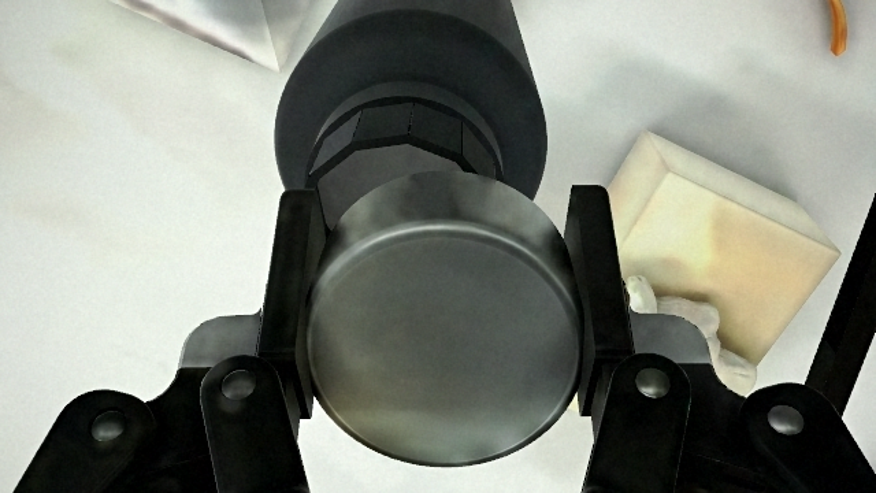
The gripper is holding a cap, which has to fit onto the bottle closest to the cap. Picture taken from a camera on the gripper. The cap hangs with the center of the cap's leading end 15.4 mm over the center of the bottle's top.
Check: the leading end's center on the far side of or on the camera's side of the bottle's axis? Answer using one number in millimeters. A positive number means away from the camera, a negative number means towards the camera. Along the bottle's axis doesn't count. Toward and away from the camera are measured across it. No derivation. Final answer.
4.0
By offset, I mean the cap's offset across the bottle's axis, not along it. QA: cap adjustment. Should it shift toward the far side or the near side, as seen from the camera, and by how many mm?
Near side, 4.0 mm
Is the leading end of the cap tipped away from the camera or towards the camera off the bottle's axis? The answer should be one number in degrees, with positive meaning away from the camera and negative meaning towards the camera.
1
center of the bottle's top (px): (398, 235)
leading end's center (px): (445, 291)
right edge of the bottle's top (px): (503, 242)
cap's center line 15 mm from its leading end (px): (443, 329)
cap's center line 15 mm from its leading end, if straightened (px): (444, 331)
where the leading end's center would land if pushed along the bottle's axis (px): (446, 256)
